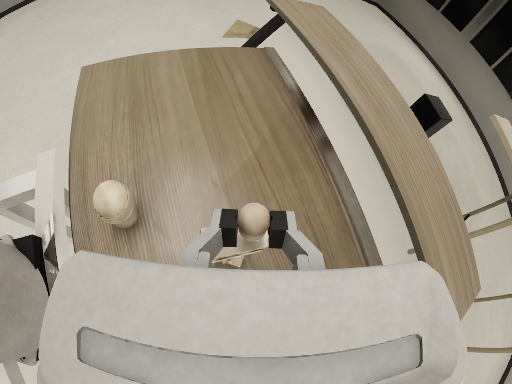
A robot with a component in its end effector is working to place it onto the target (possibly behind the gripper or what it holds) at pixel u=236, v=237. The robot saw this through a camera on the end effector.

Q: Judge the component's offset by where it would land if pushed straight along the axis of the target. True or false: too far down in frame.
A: False
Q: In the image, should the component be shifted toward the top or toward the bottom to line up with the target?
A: Toward the bottom
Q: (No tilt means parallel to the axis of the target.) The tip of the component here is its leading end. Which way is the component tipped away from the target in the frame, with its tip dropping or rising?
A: rising
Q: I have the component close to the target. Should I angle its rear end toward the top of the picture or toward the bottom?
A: Top
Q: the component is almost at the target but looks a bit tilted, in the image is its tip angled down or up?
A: its tip is angled up.
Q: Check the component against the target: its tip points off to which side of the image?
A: Right
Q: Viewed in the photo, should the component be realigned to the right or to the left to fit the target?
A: Left
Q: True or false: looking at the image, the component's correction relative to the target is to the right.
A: False
